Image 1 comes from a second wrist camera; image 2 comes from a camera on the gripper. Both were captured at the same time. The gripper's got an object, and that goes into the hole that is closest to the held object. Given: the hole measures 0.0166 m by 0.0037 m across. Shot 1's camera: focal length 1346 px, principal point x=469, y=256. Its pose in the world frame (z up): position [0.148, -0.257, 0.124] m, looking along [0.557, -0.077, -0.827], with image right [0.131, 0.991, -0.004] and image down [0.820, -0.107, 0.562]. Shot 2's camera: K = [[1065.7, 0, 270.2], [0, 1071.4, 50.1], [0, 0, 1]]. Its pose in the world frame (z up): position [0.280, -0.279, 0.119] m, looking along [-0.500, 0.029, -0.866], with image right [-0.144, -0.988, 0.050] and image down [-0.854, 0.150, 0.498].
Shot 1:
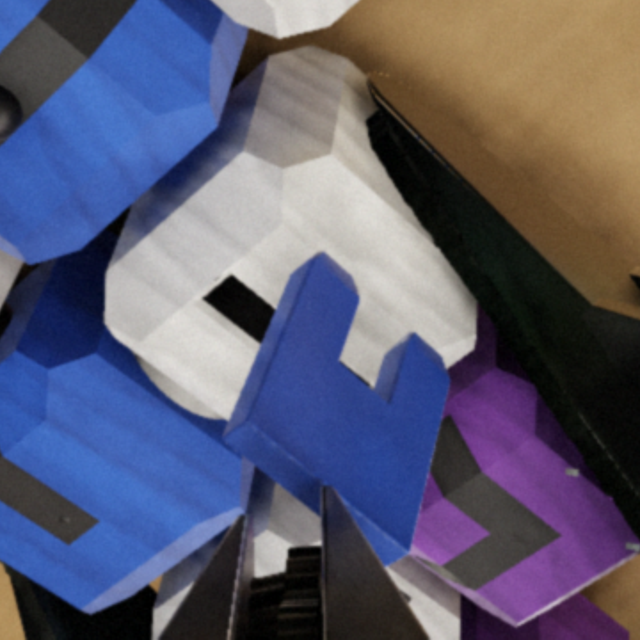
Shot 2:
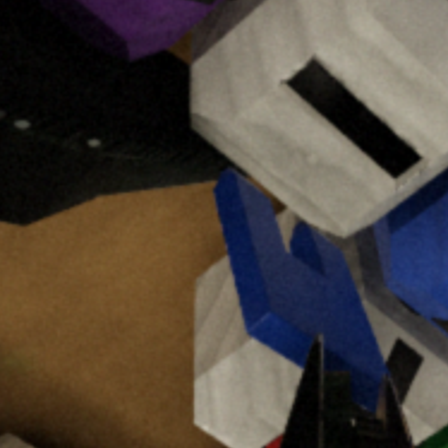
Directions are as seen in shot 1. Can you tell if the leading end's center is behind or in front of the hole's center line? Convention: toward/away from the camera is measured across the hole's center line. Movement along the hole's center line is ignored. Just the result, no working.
In front
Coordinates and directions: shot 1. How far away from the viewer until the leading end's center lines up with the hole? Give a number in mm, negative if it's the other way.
8.4
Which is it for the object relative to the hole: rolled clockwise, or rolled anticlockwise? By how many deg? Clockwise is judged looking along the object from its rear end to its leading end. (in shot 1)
1 deg anticlockwise
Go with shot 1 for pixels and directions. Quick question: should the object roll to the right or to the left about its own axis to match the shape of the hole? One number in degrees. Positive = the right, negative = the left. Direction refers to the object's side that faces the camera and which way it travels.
1
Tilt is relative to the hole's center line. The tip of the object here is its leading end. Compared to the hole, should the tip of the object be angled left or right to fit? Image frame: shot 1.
Left.
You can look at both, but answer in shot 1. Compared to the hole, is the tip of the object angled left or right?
Right.
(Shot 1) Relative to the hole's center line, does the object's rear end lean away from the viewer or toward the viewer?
Away
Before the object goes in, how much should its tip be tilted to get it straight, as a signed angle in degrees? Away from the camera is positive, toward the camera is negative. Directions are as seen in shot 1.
+3°
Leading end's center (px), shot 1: x=379, y=306
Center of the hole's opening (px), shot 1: x=287, y=346
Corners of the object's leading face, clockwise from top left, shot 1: x=305, y=254, x=322, y=241, x=450, y=356, x=433, y=368
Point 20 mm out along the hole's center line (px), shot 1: x=257, y=508
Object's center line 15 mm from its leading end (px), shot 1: x=339, y=428
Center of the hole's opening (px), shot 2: x=356, y=123
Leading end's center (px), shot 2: x=273, y=205
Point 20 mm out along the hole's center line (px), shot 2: x=384, y=256
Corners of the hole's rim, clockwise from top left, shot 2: x=285, y=85, x=314, y=61, x=423, y=160, x=395, y=182
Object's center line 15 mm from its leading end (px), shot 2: x=305, y=306
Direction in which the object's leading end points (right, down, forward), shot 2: [-0.19, -0.47, 0.86]
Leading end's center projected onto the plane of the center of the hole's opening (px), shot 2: x=272, y=183
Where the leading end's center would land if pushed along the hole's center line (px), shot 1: x=381, y=281
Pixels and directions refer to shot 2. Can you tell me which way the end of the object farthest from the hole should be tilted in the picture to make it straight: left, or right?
Left
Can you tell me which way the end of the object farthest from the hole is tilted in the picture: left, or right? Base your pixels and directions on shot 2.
Right
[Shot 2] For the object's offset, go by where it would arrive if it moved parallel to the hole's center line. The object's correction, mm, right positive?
9.4 mm
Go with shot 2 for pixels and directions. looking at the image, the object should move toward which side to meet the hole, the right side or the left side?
the right side
